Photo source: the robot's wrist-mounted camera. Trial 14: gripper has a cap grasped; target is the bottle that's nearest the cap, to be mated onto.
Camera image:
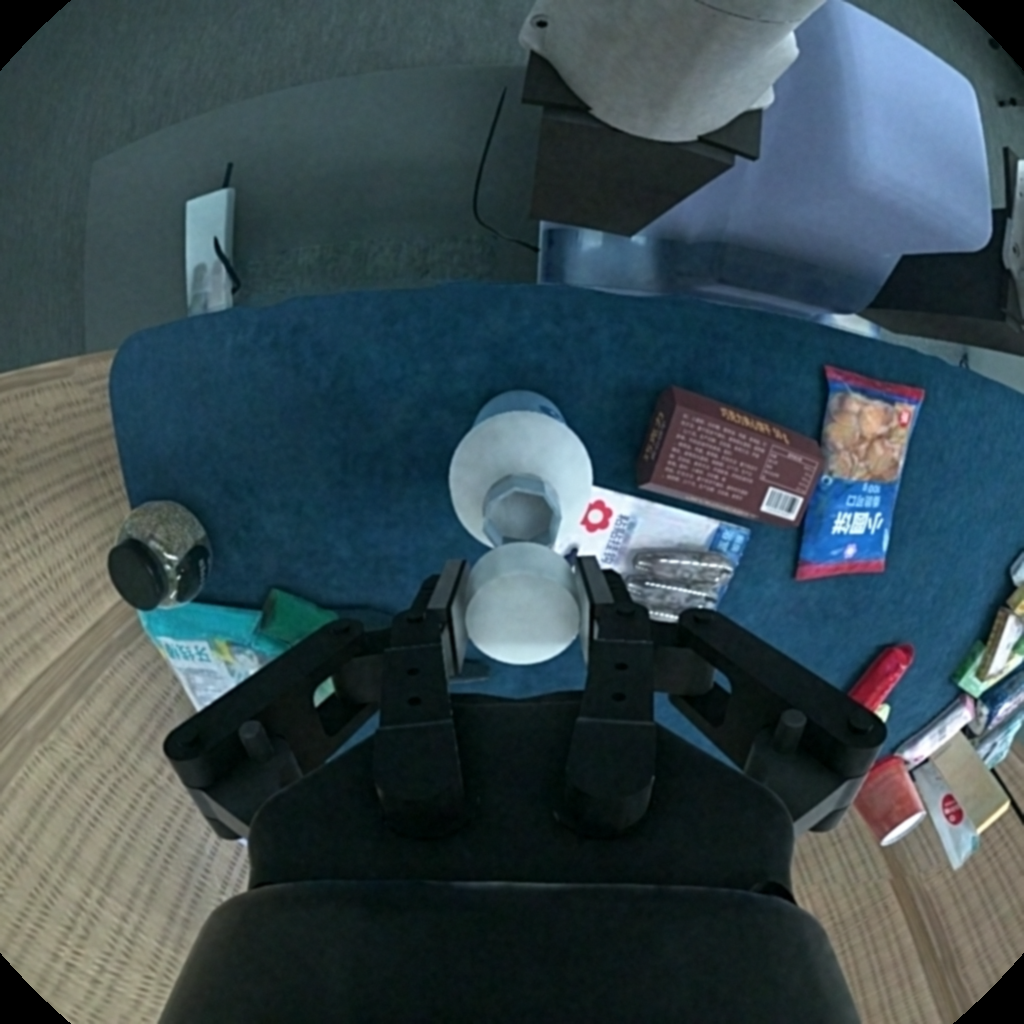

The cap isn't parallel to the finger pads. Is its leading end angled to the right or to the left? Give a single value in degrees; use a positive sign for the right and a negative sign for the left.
-1

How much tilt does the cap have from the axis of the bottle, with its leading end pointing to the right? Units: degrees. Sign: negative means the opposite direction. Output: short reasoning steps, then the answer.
Leading end at (522, 590)
10 mm back along its center line: (522, 608)
If it were straight, that would be at (522, 607)
The difference has a component of 0.2 px to the right
At about 3.23 px/mm, that's 0.2 / 3.23 = 0.1 mm
Its rear end leans asin(0.1 / 10) = 1° that way, so its leading end points to the left
Answer: -1

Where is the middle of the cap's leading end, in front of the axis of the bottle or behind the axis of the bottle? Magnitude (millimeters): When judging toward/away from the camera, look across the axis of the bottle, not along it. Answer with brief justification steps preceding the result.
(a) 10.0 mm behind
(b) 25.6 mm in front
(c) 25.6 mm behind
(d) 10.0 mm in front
Leading end at (522, 590), bottle at (521, 524)
Gap along the axis ≈ 30.4 mm
Pushed straight on, it lands at (521, 548)
Its miss has a component of 23.7 px away from the viewer
Scale that way ≈ 2.36 px/mm
Offset = 23.7 / 2.36 = 10.0 mm
Answer: a

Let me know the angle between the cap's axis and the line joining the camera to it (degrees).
34°

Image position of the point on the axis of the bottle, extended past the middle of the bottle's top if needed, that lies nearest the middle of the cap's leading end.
(522, 563)
